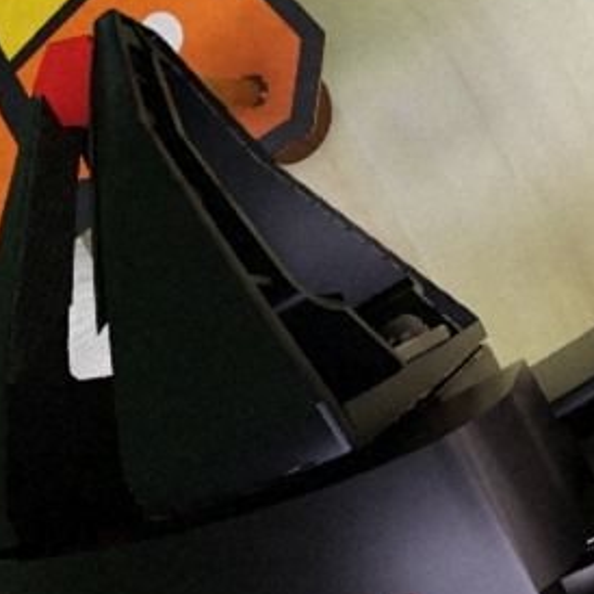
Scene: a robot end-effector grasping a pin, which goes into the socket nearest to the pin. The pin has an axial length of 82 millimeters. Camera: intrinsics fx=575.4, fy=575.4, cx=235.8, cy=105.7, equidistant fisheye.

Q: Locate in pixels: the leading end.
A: (248, 93)
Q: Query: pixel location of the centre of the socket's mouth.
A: (251, 91)
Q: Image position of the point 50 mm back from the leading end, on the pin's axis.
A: (162, 87)
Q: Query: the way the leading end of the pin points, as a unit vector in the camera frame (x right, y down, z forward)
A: [0.39, 0.00, 0.92]
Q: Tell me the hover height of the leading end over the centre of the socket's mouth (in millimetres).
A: 0.7 mm
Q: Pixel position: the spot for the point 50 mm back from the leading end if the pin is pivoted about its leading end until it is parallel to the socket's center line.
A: (175, 95)
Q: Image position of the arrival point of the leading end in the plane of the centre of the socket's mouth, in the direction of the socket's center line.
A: (249, 93)
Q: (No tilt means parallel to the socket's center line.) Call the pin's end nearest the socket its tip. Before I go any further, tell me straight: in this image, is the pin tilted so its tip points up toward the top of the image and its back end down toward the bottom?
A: No
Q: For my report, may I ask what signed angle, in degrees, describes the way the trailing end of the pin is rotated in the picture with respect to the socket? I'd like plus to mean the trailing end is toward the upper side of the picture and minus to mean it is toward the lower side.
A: +2°
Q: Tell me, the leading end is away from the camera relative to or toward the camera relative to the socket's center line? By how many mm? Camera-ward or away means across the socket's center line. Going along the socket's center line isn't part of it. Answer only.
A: away, 0.7 mm
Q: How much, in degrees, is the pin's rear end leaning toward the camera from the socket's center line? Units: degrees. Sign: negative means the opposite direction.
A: -3
